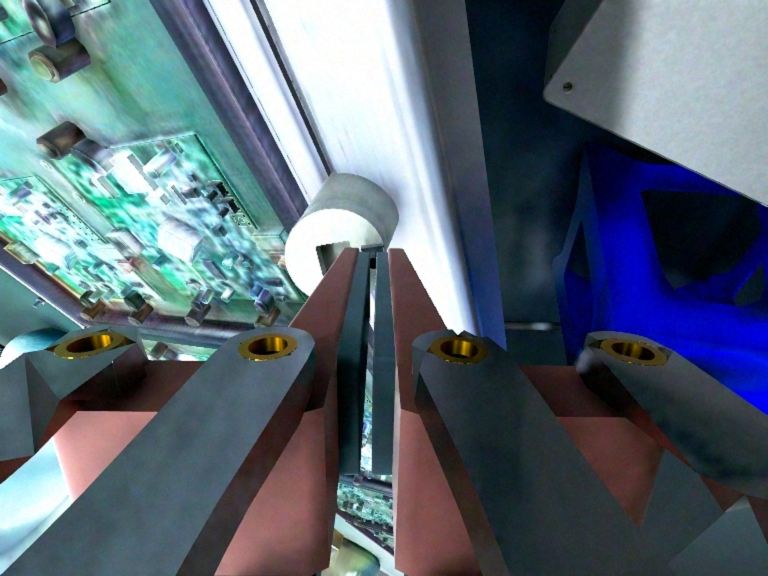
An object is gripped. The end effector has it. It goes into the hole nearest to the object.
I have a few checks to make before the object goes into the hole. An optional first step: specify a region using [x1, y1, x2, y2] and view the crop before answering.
[280, 160, 470, 350]
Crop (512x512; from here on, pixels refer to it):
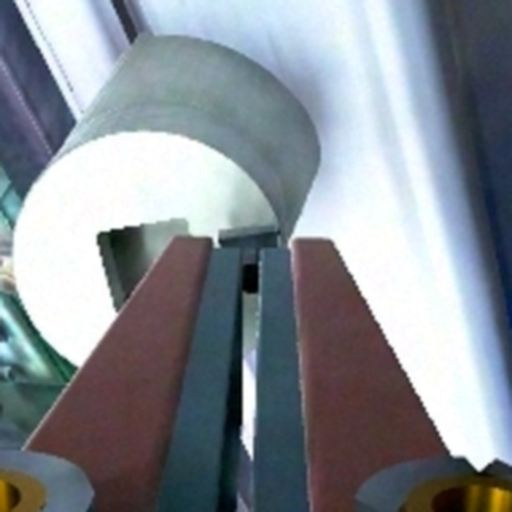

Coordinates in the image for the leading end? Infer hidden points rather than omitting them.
(253, 248)

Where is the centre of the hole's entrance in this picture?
(150, 266)

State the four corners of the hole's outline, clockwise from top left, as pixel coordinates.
(94, 233), (186, 216), (204, 299), (115, 314)

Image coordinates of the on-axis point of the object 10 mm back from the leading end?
(251, 276)

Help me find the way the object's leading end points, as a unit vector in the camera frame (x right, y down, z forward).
[-0.01, -0.36, 0.93]

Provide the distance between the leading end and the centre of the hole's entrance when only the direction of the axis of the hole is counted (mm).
1.1

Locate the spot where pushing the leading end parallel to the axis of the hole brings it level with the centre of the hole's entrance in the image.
(253, 245)

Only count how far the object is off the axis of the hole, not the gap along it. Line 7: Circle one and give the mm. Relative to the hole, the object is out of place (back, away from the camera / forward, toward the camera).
Forward, toward the camera, 4.7 mm

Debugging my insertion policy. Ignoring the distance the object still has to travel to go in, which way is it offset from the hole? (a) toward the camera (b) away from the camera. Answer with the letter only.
a
